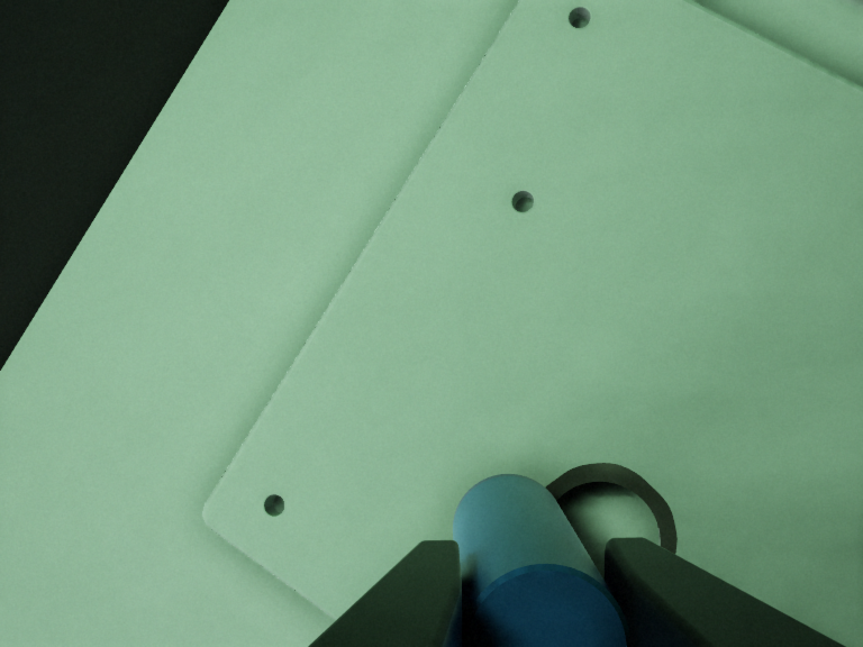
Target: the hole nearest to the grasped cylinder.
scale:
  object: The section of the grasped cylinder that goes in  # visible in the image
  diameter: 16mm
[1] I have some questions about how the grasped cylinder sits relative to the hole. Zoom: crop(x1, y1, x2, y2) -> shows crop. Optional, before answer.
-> crop(340, 187, 800, 647)
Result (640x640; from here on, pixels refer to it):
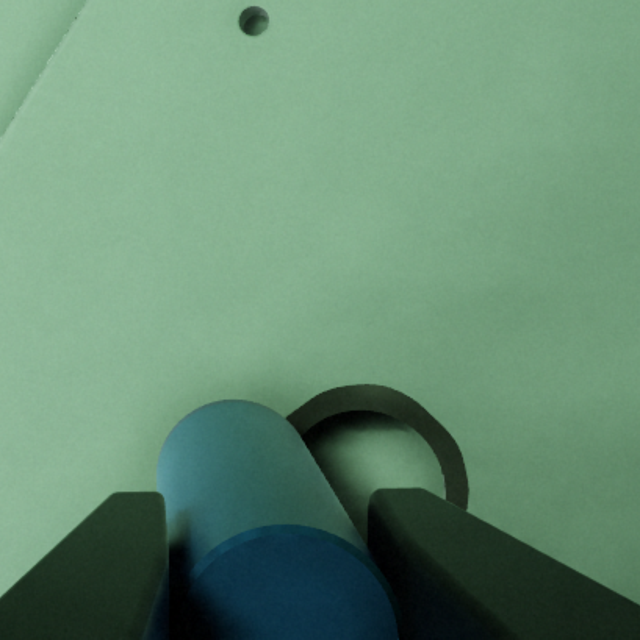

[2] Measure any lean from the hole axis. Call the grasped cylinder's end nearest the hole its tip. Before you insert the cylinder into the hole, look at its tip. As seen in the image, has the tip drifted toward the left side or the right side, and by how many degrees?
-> The left side, 10 degrees

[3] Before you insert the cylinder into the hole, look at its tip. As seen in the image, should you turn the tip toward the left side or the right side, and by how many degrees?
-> The right side, 10 degrees

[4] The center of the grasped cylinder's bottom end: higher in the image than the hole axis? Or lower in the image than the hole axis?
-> higher

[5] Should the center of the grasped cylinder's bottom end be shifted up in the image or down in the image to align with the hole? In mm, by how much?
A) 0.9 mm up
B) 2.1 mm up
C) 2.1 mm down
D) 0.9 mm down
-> C

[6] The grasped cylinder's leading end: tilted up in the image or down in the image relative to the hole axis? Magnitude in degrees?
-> 7 degrees up

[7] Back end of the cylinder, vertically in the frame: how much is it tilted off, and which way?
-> 7°, down

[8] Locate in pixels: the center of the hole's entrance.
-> (362, 491)

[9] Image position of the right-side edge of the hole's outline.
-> (446, 493)

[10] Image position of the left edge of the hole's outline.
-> (280, 490)

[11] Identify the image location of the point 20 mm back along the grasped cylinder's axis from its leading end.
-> (249, 525)

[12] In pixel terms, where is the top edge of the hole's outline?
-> (361, 409)

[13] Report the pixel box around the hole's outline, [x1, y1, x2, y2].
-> [281, 410, 445, 574]

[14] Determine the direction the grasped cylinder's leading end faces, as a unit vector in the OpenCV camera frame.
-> [0.01, -0.01, 1.00]

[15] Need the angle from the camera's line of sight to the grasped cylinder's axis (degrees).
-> 13

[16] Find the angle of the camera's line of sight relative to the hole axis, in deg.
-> 7

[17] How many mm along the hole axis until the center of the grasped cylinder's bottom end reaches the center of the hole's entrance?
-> Unclear from nearly end-on: roughly 0 to 8 mm. A side view would help.

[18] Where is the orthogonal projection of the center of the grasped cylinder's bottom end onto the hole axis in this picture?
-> (361, 498)

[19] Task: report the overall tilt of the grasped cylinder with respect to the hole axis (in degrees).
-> 12
